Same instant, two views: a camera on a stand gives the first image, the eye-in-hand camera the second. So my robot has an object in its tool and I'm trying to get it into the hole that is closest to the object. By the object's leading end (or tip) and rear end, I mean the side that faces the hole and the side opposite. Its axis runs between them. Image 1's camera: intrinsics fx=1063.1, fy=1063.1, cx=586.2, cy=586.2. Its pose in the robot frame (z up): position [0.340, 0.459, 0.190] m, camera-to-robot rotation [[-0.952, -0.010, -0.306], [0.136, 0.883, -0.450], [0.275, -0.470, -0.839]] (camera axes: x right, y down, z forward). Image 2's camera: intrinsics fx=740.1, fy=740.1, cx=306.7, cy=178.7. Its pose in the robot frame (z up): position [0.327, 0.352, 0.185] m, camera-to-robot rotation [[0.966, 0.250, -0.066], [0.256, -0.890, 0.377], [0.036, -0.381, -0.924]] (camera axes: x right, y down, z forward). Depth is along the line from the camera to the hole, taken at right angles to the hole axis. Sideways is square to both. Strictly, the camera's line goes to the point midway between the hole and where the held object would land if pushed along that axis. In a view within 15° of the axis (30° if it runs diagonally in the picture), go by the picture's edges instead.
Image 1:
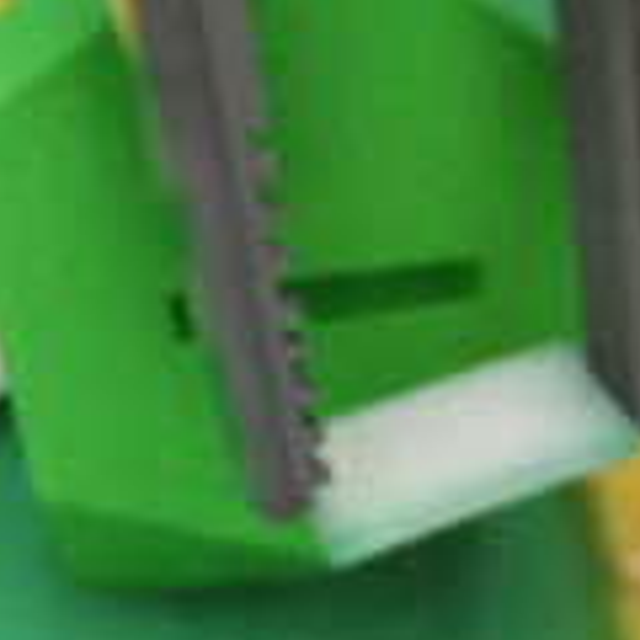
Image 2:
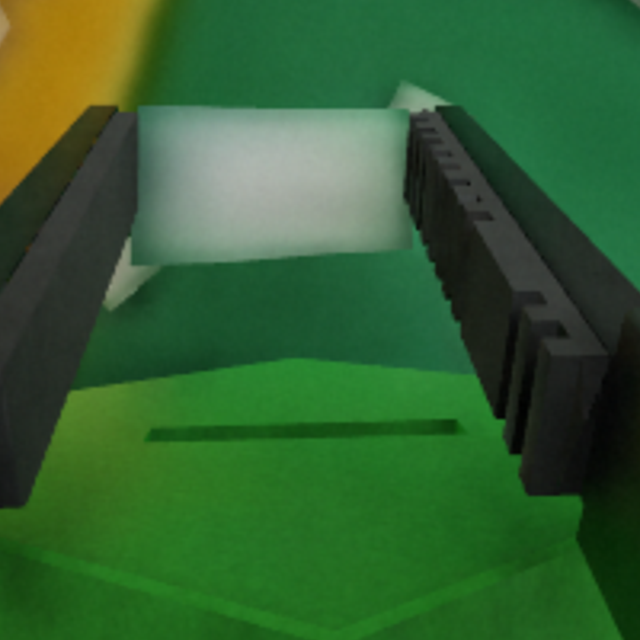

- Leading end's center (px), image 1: (427, 393)
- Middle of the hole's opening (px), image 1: (336, 297)
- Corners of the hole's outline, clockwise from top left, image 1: (166, 294), (483, 255), (481, 299), (174, 343)
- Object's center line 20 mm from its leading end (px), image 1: (498, 493)
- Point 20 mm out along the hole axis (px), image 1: (391, 375)
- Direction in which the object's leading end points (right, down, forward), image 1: [-0.47, -0.65, 0.60]
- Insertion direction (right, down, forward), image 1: [-0.47, -0.63, 0.62]
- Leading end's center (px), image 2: (275, 261)
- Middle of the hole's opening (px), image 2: (306, 430)
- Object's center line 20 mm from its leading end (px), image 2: (272, 113)
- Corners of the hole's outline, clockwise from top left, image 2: (150, 427), (456, 418), (468, 433), (142, 443)
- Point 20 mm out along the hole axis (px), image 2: (303, 276)
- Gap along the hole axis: 21.9 mm
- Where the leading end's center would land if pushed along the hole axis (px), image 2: (277, 426)
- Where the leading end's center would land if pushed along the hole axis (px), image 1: (364, 307)

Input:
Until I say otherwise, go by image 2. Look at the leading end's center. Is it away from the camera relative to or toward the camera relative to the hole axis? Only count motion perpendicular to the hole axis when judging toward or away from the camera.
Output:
Away

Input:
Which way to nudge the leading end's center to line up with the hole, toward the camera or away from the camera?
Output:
Toward

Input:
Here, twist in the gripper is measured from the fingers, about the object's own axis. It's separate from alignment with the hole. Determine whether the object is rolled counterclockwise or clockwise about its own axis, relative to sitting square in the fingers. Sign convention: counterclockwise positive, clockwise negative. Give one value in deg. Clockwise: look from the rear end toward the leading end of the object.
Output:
9

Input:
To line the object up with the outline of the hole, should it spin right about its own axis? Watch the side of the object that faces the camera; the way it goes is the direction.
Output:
No

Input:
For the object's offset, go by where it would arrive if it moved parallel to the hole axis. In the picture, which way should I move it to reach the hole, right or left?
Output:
right

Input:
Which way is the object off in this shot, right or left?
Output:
It's off to the left.
